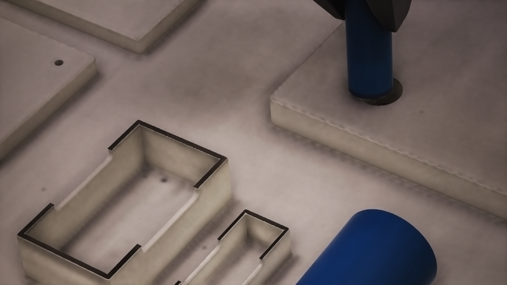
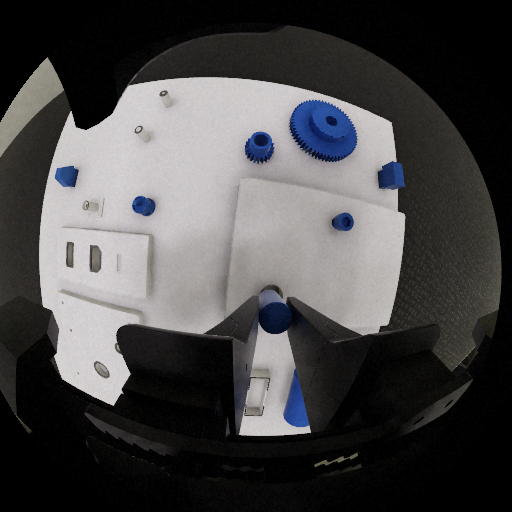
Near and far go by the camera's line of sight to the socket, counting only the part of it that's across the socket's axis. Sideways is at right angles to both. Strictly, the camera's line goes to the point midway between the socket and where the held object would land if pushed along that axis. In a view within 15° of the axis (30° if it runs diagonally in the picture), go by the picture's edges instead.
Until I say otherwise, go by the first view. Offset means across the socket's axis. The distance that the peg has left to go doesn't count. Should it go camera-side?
No.

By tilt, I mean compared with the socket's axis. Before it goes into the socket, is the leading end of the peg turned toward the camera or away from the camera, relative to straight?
toward

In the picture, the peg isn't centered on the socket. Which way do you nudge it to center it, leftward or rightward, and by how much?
Rightward, 2.9 mm
